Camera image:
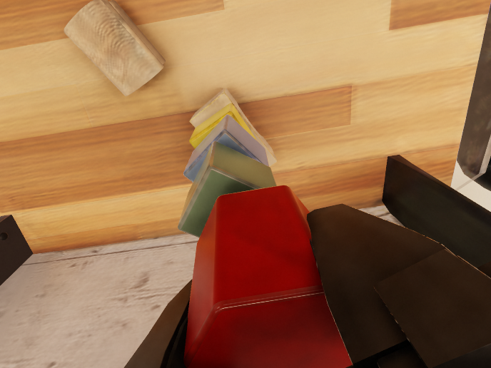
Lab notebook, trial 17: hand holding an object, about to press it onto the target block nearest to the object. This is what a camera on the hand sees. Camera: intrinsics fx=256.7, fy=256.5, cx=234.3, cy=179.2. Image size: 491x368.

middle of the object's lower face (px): [258, 234]
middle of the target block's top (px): [228, 215]
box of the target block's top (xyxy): [175, 164, 283, 257]
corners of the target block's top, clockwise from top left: [209, 164], [283, 198], [244, 257], [175, 230]
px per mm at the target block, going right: 2.7
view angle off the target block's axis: 32°
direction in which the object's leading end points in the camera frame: [-0.07, -0.45, 0.89]
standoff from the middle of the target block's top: 6.6 mm
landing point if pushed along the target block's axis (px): [256, 224]
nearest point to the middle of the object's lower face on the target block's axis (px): [228, 225]
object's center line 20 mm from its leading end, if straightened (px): [265, 278]

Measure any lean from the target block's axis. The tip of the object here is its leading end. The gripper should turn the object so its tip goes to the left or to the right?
So the tip goes to the right.

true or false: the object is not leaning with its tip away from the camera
true

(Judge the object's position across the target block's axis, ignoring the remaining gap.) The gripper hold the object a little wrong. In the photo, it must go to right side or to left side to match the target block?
Left side

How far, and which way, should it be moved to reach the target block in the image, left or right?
10.0 mm left

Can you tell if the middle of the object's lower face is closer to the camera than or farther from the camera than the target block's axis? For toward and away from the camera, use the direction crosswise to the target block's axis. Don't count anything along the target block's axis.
farther

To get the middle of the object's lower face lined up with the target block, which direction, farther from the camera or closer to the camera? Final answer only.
closer
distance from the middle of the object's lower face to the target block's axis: 11.2 mm
